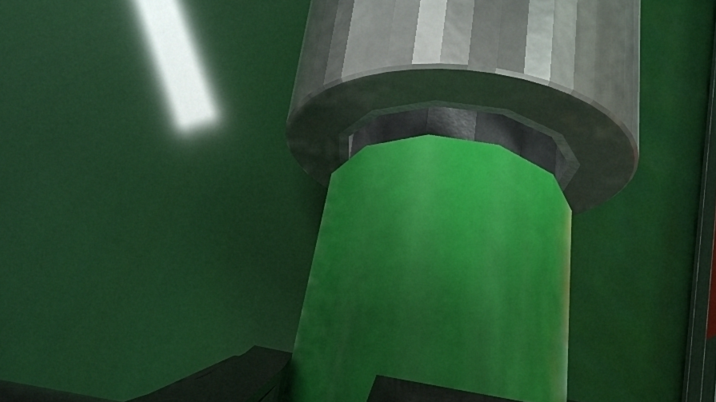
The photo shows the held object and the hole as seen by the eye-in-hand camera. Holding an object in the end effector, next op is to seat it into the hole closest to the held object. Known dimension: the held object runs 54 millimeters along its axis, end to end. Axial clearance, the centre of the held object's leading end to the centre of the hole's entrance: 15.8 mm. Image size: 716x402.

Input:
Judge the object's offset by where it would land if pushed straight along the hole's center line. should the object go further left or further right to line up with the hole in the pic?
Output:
further right

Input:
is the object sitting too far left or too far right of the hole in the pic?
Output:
too far left

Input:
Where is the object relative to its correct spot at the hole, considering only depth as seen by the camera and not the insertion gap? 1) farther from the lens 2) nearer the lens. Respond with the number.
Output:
2

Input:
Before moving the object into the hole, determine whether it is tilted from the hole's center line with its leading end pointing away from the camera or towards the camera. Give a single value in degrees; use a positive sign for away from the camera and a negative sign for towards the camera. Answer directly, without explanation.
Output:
+9

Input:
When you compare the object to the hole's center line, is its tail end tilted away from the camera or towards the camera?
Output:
Towards
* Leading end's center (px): x=446, y=207
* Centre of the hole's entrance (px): x=454, y=163
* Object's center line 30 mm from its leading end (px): x=428, y=349
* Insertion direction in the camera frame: [0.15, -0.92, 0.36]
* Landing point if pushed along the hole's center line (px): x=453, y=137
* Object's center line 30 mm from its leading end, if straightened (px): x=429, y=356
